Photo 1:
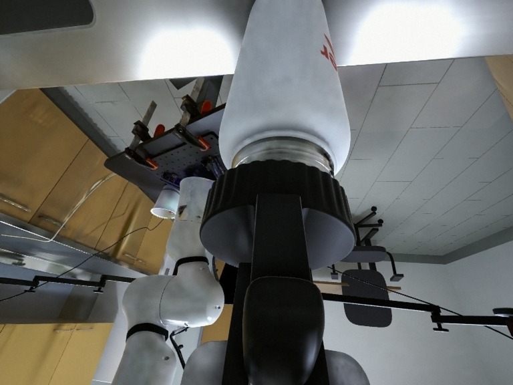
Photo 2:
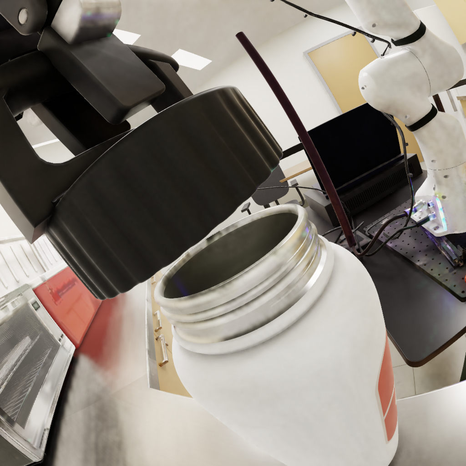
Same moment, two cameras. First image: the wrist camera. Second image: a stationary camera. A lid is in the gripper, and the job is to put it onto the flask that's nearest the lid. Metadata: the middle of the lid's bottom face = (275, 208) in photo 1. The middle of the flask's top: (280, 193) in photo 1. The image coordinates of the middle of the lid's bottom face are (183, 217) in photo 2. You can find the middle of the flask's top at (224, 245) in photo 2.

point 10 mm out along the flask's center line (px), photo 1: (280, 208)
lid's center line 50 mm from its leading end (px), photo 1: (271, 320)
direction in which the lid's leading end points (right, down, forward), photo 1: [0.09, -0.76, 0.64]
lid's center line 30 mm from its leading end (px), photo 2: (124, 137)
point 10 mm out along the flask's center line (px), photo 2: (210, 222)
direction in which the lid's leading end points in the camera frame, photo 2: [0.55, 0.76, 0.34]
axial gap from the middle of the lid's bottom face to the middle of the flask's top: 17.3 mm
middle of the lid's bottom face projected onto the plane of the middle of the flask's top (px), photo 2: (212, 264)
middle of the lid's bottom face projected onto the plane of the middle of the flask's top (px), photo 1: (276, 181)
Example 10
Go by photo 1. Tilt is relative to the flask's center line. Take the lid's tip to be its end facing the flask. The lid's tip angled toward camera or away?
away
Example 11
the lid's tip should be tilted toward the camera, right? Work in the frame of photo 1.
yes
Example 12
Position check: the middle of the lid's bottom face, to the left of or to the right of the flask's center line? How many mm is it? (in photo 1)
left, 2.7 mm
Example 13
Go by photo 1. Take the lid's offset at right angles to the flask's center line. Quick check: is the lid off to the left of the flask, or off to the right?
It's off to the left.
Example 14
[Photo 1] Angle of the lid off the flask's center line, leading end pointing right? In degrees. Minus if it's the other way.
-1
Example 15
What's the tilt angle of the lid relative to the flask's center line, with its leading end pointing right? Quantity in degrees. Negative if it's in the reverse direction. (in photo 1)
-1
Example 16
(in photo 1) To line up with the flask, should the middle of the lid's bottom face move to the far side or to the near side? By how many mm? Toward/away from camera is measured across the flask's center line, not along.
far side, 13.4 mm
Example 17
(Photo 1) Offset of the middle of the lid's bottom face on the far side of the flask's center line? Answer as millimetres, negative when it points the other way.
-13.4
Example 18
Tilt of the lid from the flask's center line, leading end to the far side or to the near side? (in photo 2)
far side
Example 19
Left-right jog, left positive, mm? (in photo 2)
-6.7 mm
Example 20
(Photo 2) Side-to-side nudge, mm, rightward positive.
6.7 mm
